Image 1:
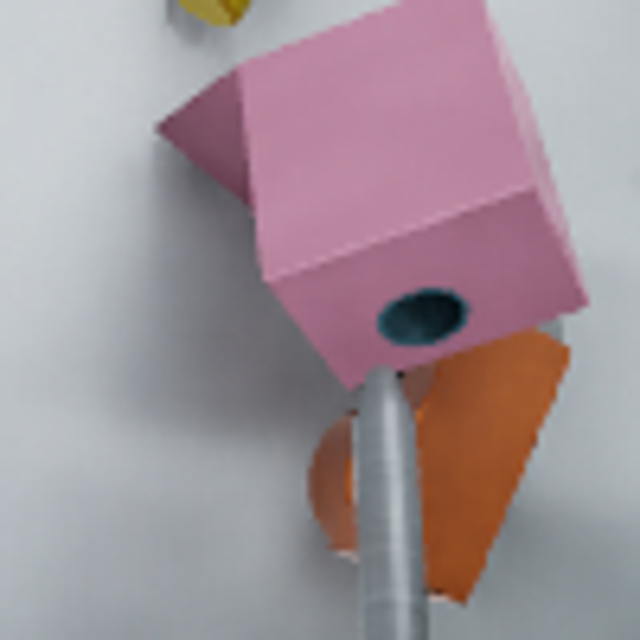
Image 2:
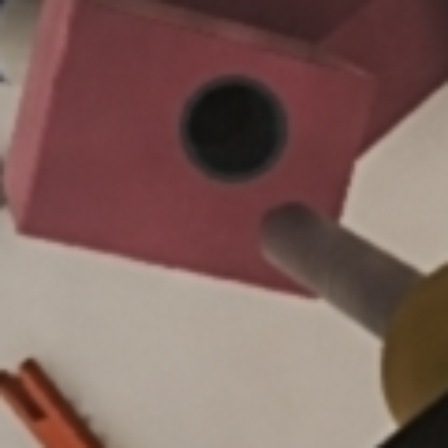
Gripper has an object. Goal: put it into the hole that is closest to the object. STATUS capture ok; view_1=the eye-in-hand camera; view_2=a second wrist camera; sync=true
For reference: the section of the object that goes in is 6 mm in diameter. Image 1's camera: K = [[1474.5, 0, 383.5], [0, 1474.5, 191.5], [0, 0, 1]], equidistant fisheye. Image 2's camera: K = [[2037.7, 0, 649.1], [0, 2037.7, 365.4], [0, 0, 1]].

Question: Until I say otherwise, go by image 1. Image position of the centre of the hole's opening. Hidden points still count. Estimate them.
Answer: [423, 318]
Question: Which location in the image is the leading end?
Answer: [380, 370]
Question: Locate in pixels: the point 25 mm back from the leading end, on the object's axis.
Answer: [393, 609]
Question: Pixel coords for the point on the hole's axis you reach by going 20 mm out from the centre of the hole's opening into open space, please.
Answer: [456, 481]
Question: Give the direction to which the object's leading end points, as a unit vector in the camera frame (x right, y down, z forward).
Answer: [-0.05, -0.79, 0.62]
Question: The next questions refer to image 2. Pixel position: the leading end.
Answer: [273, 223]
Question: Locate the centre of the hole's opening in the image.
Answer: [234, 129]
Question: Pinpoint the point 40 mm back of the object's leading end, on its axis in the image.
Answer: [427, 323]
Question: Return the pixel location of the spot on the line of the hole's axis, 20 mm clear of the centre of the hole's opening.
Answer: [269, 163]
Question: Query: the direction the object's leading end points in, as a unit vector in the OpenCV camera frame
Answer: [-0.44, -0.24, 0.86]
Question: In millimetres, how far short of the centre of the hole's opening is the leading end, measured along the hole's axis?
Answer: 9 mm
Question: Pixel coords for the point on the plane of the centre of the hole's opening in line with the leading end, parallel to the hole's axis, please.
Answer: [256, 205]
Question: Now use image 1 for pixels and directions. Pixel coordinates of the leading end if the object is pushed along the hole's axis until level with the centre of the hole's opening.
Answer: [367, 296]
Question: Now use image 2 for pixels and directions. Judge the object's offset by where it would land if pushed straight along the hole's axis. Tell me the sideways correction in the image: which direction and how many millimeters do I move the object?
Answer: Left, 2 mm
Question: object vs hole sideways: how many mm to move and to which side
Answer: 2 mm, left
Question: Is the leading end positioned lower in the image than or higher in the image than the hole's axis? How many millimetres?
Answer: Lower, 7 mm
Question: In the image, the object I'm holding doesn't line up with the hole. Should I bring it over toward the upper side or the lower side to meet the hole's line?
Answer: upper
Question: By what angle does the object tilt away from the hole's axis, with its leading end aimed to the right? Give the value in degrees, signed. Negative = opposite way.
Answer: -7
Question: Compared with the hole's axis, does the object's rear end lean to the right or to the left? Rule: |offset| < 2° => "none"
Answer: Right
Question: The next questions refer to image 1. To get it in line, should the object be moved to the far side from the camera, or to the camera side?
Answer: To the far side from the camera, 5 mm.
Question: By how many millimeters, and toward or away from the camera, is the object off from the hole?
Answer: 5 mm toward the camera.
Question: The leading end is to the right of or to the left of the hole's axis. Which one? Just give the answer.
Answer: Left
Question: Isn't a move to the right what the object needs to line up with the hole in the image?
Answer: Yes
